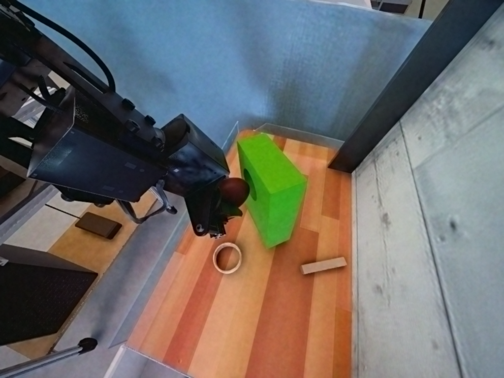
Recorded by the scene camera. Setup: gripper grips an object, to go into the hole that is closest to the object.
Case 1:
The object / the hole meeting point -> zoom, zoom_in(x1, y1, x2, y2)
zoom_in(190, 130, 290, 230)
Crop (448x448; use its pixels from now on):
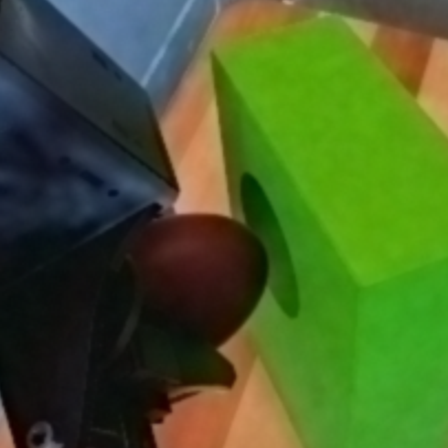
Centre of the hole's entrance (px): (268,246)
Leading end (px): (263,243)
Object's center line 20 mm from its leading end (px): (194,279)
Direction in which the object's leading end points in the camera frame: [0.89, -0.46, -0.07]
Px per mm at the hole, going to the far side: 0.8
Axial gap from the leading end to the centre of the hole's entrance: 3.1 mm
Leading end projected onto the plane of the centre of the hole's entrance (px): (274,240)
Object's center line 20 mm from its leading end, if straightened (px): (189,269)

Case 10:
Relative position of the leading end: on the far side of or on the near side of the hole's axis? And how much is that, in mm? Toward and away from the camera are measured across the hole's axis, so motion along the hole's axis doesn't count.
Can't tell exactly from this view: probably between 11.0 mm to the near side and 1.0 mm to the far side. A closer look or another angle would help.

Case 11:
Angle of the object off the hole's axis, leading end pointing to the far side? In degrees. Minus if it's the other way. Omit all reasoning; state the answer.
-16

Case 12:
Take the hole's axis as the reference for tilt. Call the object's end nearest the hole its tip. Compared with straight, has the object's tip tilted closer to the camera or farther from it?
Closer to the camera.

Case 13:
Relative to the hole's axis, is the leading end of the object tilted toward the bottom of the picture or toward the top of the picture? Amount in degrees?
9 degrees up

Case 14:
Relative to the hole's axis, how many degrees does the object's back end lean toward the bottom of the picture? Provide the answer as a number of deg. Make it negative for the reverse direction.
9
